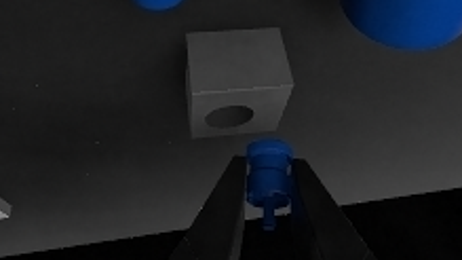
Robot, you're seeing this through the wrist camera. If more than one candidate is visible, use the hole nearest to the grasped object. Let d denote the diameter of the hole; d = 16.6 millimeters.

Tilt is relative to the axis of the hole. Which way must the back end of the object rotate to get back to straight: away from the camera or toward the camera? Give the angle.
Away from the camera, 8°
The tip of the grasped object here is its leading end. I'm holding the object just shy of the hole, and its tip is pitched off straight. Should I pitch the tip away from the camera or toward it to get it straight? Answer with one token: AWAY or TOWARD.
TOWARD
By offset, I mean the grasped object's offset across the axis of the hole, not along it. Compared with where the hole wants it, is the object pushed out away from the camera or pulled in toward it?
Pulled in
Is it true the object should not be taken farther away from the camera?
No
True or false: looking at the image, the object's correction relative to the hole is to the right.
False
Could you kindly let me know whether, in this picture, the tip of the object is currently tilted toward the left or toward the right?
The tip is tilted toward the right.
